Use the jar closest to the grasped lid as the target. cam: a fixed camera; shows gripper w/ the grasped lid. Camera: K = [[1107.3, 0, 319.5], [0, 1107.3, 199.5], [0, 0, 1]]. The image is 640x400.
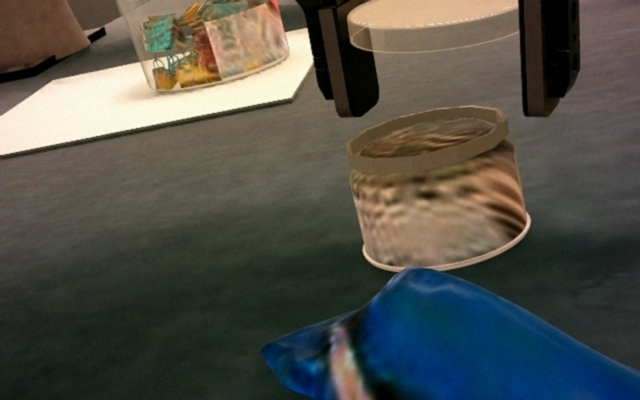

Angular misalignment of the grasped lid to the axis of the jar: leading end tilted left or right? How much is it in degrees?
Left, 5°

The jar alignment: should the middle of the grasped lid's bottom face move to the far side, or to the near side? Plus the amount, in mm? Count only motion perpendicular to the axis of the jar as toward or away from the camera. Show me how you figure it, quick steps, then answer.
Leading end at [441, 27], jar at [424, 131]
Gap along the axis ≈ 29.4 mm
Pushed straight on, it lands at [458, 115]
Its miss has a component of 8.6 px to the far side
Scale that way ≈ 0.82 px/mm
Offset = 8.6 / 0.82 = 10.5 mm
=> Near side, 10.5 mm

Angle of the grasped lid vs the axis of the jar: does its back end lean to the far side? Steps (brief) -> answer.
If it were straight, the grasped lid would be seen about 80° from end-on
It's seen about 77° from end-on
Its back end leans 80 - 77 = 3° to the near side, so its leading end points to the far side
=> No
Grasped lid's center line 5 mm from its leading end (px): [439, 12]
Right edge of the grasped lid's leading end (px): [534, 15]
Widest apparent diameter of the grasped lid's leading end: 187 px
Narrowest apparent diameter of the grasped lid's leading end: 42 px
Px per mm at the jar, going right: 3.2
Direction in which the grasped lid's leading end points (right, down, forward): [0.14, 0.92, 0.35]
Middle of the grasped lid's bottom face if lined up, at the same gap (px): [406, 41]
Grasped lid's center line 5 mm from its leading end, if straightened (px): [438, 12]
